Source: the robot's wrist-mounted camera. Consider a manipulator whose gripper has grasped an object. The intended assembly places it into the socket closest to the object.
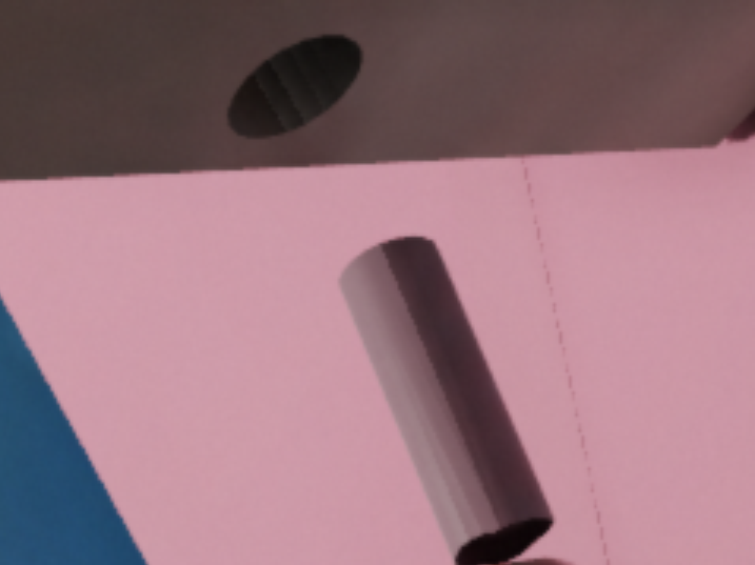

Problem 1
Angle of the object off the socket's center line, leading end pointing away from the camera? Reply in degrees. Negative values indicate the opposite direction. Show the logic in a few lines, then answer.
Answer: If it were straight, the object would be seen about 68° from end-on
It's seen about 61° from end-on
Its back end leans 68 - 61 = 7° towards the camera, so its leading end points away from the camera
Answer: 7
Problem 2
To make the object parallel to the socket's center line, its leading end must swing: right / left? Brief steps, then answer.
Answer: Leading end at (388, 266)
20 mm back along its center line: (482, 473)
If it were straight, that would be at (506, 471)
The difference has a component of 21.9 px left
At about 12.35 px/mm, that's 21.9 / 12.35 = 1.8 mm
Its back end leans asin(1.8 / 20) = 5° that way, so its leading end points right
Answer: Left
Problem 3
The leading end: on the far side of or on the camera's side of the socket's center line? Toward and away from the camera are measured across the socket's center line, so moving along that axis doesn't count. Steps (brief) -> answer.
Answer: Leading end at (388, 266), socket at (295, 88)
Gap along the axis ≈ 13.5 mm
Pushed straight in, it lands at (309, 130)
Its miss has a component of 43.7 px away from the camera
Scale that way ≈ 5.95 px/mm
Offset = 43.7 / 5.95 = 7.3 mm
Answer: Far side
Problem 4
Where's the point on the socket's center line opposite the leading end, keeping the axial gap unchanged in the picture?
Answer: (377, 230)
